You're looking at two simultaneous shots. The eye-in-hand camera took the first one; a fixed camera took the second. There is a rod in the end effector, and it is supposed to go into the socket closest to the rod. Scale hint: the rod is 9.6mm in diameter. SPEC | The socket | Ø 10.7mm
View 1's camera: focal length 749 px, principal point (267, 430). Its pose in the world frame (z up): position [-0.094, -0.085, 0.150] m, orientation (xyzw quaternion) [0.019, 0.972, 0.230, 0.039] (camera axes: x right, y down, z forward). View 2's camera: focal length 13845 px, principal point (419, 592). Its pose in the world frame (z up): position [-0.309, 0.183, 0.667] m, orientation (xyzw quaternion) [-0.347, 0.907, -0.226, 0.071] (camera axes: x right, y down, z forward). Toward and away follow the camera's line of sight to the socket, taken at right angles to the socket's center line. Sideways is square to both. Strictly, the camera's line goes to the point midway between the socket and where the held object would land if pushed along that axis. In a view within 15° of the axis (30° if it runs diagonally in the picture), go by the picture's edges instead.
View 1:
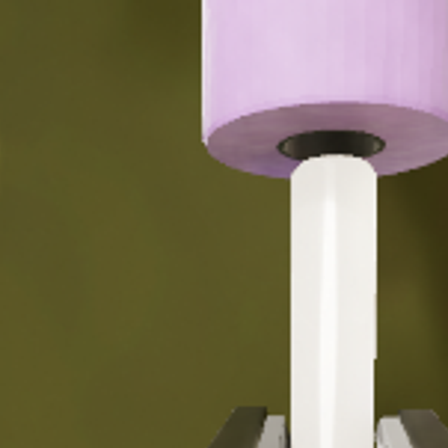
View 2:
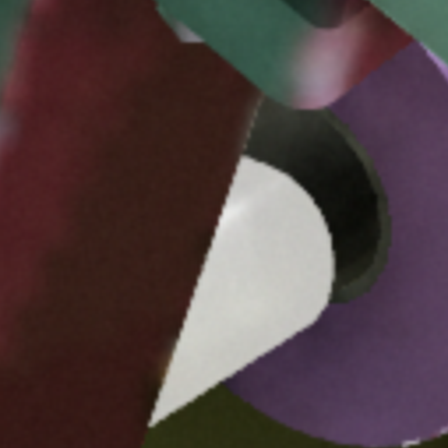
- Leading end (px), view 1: (333, 165)
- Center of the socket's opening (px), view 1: (331, 147)
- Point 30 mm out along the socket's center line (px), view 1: (329, 417)
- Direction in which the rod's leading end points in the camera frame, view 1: [0.00, -1.00, -0.07]
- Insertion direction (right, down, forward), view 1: [0.00, -1.00, -0.07]
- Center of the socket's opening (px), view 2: (297, 194)
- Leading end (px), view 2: (273, 234)
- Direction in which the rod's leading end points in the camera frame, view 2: [0.62, -0.41, 0.67]
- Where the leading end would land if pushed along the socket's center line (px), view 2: (292, 222)
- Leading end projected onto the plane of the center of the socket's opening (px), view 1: (333, 151)
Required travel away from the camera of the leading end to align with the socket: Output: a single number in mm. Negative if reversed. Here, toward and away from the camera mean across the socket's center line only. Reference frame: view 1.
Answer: -1.7
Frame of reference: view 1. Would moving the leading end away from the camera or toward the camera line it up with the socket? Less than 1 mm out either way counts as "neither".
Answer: Toward
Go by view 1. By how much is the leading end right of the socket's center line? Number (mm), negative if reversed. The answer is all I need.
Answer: 0.3
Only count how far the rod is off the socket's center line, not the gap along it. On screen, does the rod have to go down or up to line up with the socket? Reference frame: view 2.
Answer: Up
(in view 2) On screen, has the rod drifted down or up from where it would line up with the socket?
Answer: Down
